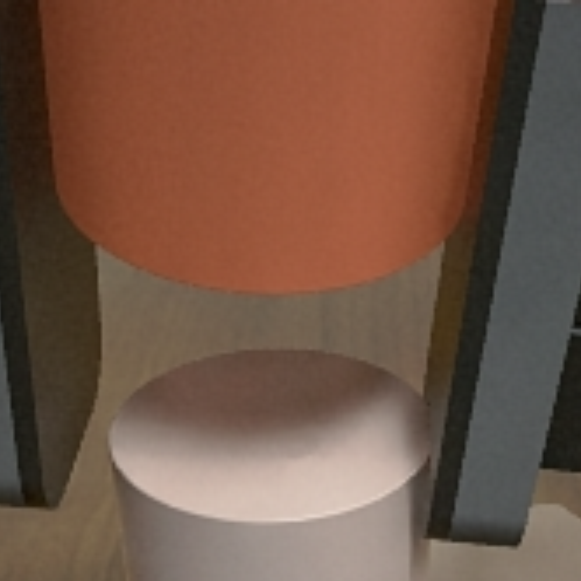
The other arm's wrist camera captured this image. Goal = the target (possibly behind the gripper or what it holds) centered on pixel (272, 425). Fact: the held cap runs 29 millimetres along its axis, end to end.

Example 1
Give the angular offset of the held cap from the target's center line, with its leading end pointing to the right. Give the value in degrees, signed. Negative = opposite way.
-4

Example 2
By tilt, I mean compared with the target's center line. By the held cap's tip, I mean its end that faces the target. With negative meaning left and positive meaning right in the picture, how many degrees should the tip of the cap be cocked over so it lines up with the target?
4°

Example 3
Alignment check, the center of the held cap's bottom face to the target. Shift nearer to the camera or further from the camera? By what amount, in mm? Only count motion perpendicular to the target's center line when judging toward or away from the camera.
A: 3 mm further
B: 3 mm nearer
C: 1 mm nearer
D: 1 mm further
B

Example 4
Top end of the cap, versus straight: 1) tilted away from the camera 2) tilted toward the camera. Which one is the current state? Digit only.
2

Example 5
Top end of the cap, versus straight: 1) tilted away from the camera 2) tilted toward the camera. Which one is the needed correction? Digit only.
1

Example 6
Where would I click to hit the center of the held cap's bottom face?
(262, 175)

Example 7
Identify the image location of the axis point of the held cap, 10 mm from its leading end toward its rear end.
(267, 24)

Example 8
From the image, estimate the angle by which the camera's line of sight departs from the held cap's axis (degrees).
60 degrees

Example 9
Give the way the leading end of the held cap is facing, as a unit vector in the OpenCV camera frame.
[-0.05, 0.65, 0.75]

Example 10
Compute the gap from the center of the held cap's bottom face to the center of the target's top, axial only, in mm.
17 mm

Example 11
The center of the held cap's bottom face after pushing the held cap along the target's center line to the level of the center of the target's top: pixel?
(270, 403)

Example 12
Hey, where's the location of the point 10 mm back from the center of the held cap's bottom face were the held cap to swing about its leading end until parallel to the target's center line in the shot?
(256, 14)

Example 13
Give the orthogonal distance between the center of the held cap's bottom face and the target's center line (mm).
3 mm
